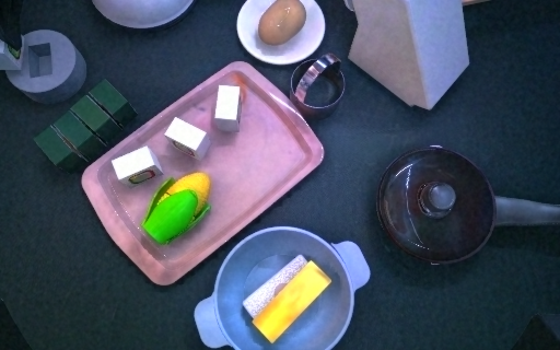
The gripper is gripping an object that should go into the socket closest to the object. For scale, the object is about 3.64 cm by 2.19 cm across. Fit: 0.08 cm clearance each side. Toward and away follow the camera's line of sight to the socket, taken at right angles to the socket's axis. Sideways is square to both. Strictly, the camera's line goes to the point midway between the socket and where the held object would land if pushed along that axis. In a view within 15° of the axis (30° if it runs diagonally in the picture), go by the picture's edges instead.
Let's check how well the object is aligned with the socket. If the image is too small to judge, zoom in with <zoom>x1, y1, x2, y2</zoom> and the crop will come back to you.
<zoom>0, 10, 110, 120</zoom>
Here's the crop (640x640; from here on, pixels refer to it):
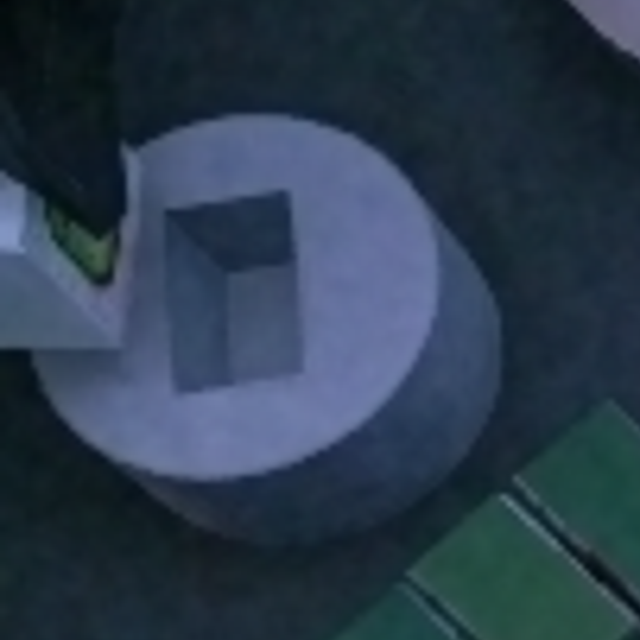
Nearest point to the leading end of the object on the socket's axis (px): [210, 270]
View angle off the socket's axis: 39°
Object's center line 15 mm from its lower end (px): [28, 213]
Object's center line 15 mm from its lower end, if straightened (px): [21, 209]
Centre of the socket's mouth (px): [232, 291]

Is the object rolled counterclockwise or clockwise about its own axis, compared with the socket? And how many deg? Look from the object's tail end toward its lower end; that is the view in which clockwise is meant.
9° clockwise

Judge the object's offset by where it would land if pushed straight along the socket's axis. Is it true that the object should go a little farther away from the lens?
No

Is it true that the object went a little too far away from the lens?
Yes
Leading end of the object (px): [71, 255]

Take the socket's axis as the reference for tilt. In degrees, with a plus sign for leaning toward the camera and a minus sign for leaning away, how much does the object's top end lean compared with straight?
+5°

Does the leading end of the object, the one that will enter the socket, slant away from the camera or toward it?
away
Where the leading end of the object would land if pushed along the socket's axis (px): [95, 277]
